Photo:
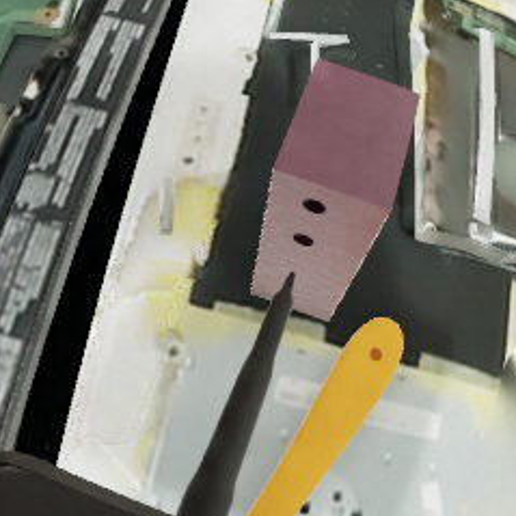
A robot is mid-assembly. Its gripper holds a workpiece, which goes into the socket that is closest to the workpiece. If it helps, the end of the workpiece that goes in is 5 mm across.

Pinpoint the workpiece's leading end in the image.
(292, 273)
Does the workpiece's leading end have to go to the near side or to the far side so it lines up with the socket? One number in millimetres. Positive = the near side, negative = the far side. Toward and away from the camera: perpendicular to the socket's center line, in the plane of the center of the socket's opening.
-4.0
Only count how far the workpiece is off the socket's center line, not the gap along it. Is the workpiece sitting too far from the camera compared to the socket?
No
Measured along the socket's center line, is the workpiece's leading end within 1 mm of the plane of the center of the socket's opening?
No
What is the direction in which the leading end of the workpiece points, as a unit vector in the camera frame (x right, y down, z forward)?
[0.36, -0.87, 0.34]
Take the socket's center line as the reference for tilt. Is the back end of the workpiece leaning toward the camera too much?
Yes
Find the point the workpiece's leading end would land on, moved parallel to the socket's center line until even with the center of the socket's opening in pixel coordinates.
(318, 198)
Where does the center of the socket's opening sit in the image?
(314, 206)
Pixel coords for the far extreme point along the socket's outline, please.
(312, 212)
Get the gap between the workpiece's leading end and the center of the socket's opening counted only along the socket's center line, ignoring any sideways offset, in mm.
20.2 mm
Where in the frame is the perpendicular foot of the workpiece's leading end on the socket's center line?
(288, 279)
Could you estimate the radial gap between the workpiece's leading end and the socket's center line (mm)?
4.0 mm
